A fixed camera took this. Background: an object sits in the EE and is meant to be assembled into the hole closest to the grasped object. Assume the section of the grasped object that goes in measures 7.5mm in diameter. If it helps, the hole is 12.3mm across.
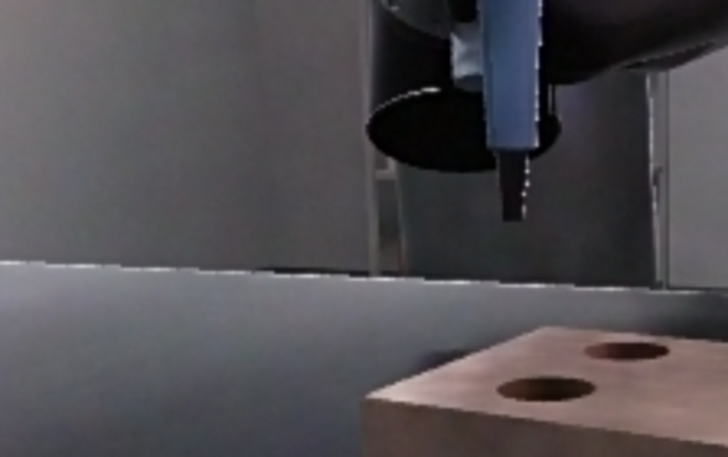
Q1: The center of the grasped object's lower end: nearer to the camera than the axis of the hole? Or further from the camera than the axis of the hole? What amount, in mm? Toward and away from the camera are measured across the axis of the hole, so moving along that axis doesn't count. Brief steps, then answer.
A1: Bottom at (513, 220), hole at (546, 388)
Gap along the axis ≈ 20.5 mm
Pushed straight in, it lands at (517, 384)
Its miss has a component of 5.1 px further from the camera
Scale that way ≈ 2.01 px/mm
Offset = 5.1 / 2.01 = 2.5 mm
So: further, 2.5 mm

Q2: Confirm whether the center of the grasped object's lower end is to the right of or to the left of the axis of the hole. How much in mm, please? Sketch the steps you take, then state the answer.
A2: Bottom at (513, 220), hole at (546, 388)
Gap along the axis ≈ 20.5 mm
Pushed straight in, it lands at (517, 384)
Its miss has a component of 29.1 px to the left
Scale that way ≈ 8.09 px/mm
Offset = 29.1 / 8.09 = 3.6 mm
So: left, 3.6 mm
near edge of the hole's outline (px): (547, 401)
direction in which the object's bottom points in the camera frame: [0.01, 0.99, 0.15]
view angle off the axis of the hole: 75 degrees
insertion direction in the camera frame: [0.02, 0.98, 0.17]
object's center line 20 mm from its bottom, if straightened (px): (508, 52)
